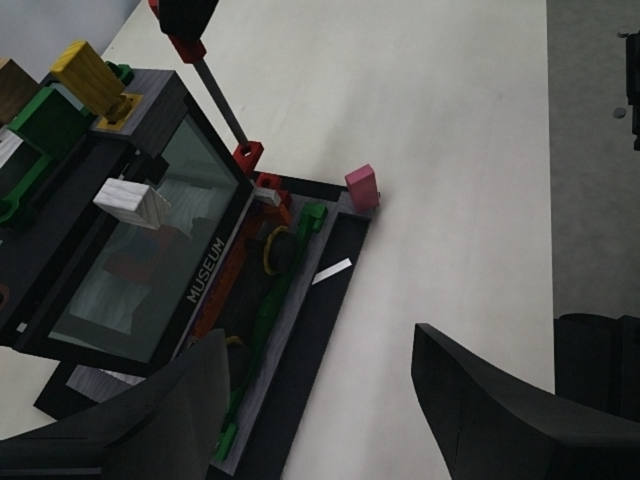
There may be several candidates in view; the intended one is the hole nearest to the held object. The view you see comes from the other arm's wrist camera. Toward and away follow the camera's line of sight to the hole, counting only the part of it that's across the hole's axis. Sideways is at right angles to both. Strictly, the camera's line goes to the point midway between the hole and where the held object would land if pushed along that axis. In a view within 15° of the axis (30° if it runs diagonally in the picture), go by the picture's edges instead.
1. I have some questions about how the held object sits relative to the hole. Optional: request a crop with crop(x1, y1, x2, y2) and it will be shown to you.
crop(210, 90, 310, 190)
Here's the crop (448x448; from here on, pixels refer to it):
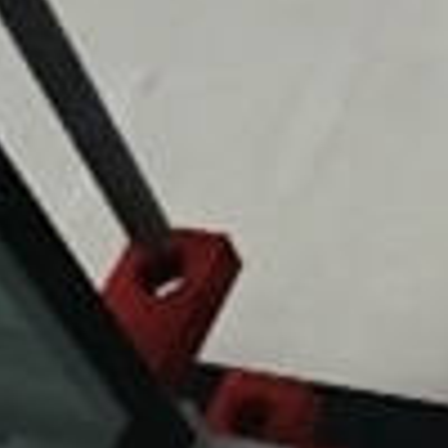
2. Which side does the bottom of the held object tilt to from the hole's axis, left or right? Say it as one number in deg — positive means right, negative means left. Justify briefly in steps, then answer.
Bottom at x=161, y=252
50 mm back along its center line: x=38, y=35
If it were straight, that would be at x=32, y=37
The difference has a component of 6.4 px right
At about 6.32 px/mm, that's 6.4 / 6.32 = 1.0 mm
Its top leans asin(1.0 / 50) = 1° that way, so its bottom points left
Answer: -1
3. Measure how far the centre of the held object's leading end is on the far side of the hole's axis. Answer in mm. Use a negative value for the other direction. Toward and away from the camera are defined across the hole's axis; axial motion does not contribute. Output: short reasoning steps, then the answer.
Bottom at x=161, y=252, hole at x=158, y=272
Gap along the axis ≈ 2.9 mm
Pushed straight in, it lands at x=167, y=263
Its miss has a component of 3.2 px away from the camera
Scale that way ≈ 3.73 px/mm
Offset = 3.2 / 3.73 = 0.9 mm
Answer: 0.9
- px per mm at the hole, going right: 5.4
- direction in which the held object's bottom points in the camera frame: [0.22, 0.47, 0.86]
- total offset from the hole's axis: 2.5 mm
